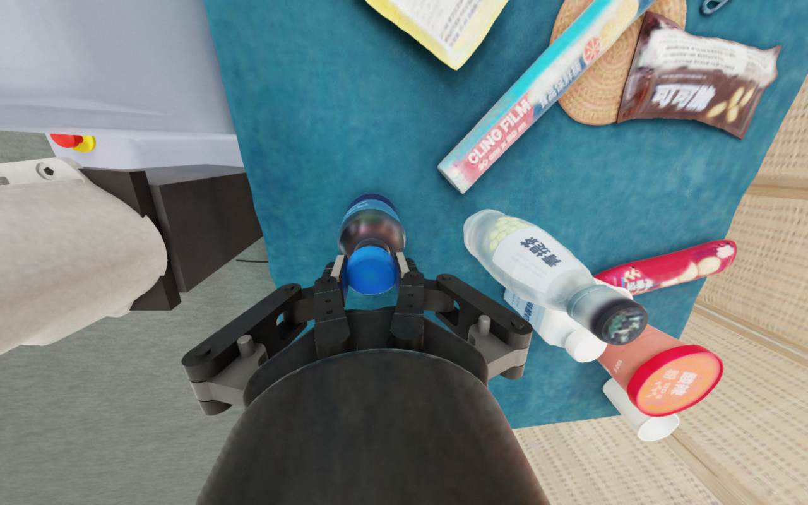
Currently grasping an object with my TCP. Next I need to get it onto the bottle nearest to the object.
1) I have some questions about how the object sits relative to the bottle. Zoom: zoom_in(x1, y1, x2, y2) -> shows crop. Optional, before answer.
zoom_in(340, 220, 440, 320)
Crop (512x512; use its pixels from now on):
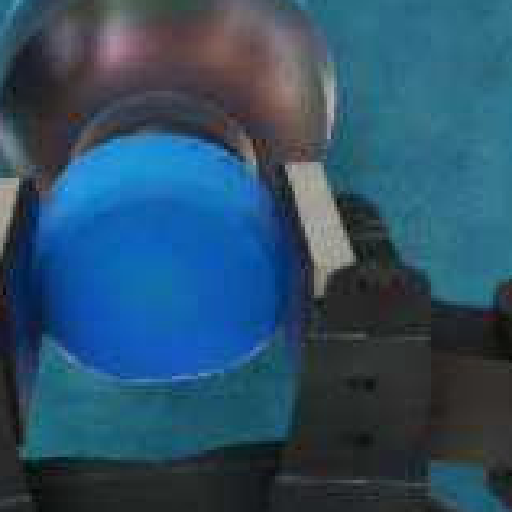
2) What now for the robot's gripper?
Swing the object's rear end 7 degrees to the near side, pivoting on its leading end. Move the object 1.9 mm to the near side. Then slide it straight on.
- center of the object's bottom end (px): (159, 239)
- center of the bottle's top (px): (162, 211)
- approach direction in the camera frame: [-0.11, -0.37, 0.92]
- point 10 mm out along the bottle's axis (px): (161, 239)
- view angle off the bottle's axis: 23 degrees
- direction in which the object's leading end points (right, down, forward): [-0.11, -0.47, 0.88]
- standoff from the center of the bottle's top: 5.8 mm
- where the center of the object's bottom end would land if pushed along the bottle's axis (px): (159, 223)
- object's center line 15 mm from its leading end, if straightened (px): (157, 287)
